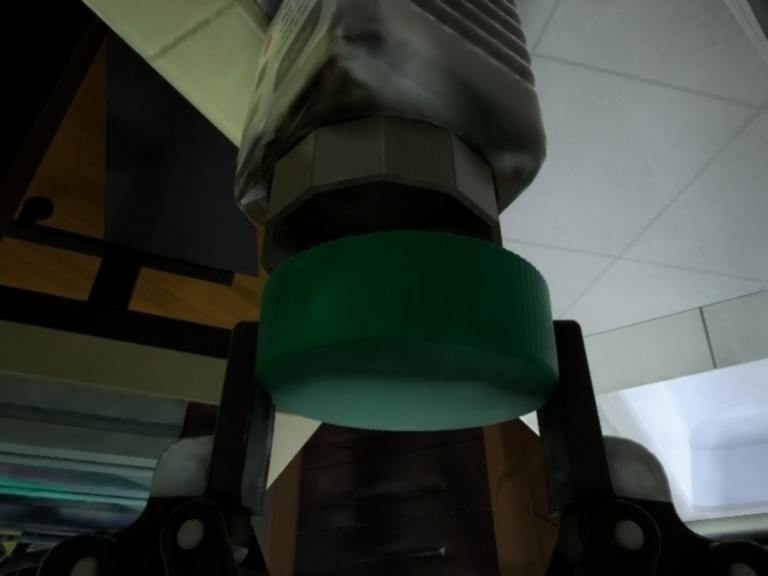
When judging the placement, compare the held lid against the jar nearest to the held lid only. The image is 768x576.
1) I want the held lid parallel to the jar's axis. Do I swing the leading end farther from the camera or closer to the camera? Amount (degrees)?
6° farther
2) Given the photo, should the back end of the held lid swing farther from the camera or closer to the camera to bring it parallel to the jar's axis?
Closer
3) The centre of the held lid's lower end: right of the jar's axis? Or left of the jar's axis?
Right
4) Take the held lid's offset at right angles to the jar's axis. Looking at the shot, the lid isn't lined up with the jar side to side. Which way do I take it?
Left
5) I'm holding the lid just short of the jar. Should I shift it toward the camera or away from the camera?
I should shift it toward the camera.
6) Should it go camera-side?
Yes.
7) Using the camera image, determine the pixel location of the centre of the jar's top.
(382,264)
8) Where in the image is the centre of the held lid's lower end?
(404,309)
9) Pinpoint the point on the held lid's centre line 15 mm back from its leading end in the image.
(405,369)
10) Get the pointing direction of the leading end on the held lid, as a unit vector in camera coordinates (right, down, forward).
[0.01, -0.88, 0.48]
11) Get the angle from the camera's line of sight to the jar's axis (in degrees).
53
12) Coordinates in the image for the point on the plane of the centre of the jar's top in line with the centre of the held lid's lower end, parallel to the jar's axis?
(403,270)
